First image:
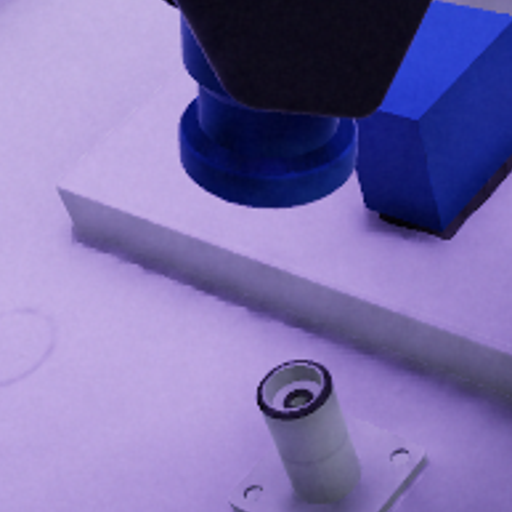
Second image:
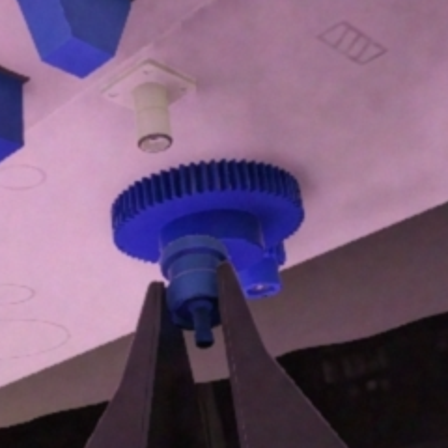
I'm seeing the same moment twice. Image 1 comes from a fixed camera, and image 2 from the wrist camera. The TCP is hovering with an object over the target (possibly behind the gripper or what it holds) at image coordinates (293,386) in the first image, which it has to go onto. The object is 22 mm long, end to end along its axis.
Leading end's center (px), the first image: (268,159)
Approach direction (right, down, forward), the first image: [0.22, 0.59, 0.77]
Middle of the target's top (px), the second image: (155,144)
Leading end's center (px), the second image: (193,255)
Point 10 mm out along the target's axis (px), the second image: (159,181)
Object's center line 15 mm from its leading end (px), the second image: (201,313)
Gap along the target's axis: 31.2 mm
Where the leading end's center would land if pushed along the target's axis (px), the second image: (176,130)
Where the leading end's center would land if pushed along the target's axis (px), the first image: (349,408)
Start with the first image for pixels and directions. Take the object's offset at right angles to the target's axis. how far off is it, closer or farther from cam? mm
closer, 5.8 mm
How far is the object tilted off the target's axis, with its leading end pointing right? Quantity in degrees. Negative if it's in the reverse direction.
-16
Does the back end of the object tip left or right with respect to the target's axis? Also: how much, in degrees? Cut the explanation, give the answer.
16 degrees right
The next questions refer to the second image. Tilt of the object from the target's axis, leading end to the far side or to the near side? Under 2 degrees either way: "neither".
Far side
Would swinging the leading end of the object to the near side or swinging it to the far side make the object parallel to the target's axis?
Near side
